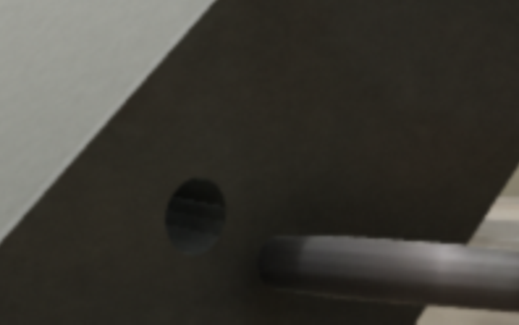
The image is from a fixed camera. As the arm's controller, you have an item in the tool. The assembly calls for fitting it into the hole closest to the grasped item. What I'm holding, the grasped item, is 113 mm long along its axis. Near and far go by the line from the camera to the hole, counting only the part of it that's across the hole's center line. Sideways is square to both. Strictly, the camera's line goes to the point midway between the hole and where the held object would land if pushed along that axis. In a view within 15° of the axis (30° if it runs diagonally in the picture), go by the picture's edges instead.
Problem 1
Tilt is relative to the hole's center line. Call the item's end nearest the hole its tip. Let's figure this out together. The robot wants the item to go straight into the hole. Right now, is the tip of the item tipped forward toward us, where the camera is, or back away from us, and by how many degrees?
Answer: Back away from us, 4 degrees.
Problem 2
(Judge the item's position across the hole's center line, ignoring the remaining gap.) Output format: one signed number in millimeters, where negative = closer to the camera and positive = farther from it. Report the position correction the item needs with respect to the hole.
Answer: -8.7
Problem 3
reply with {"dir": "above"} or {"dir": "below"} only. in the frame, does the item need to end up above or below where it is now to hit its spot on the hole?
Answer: {"dir": "above"}
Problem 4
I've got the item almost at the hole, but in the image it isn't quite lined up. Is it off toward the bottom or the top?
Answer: bottom
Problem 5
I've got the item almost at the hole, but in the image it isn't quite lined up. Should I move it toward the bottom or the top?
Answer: top
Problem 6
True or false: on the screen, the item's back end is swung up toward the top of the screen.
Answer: True
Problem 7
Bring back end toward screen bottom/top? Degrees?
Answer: Toward screen bottom, 5°
